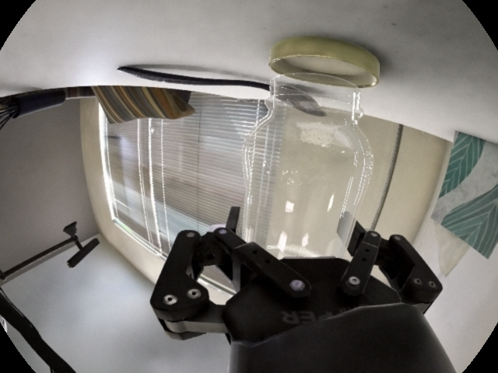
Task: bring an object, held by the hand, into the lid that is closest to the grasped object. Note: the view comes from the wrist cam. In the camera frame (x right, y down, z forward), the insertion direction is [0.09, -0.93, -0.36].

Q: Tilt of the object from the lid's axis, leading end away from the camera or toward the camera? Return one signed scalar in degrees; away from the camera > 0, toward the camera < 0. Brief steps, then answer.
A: If it were straight, the object would be seen about 79° from end-on
It's seen about 76° from end-on
Its rear end leans 79 - 76 = 3° toward the camera, so its leading end points away from the camera
=> 3
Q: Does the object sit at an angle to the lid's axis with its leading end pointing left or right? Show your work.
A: Leading end at x=315, y=85
50 mm back along its center line: x=308, y=160
If it were straight, that would be at x=305, y=158
The difference has a component of 3.2 px right
At about 1.48 px/mm, that's 3.2 / 1.48 = 2.2 mm
Its rear end leans asin(2.2 / 50) = 3° that way, so its leading end points left
=> left
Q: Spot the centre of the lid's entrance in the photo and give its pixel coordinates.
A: x=323, y=74
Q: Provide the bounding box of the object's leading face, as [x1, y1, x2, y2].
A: [270, 71, 360, 95]
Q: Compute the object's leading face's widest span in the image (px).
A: 90 px
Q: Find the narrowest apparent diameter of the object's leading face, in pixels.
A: 21 px
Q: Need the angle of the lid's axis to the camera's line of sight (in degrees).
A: 76 deg
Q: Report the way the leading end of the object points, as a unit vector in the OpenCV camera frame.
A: [0.07, -0.95, -0.30]
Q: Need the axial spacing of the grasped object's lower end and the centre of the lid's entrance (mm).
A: 5.9 mm
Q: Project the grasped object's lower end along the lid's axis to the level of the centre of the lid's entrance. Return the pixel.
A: x=316, y=77
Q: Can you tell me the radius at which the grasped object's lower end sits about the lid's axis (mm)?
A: 12.0 mm
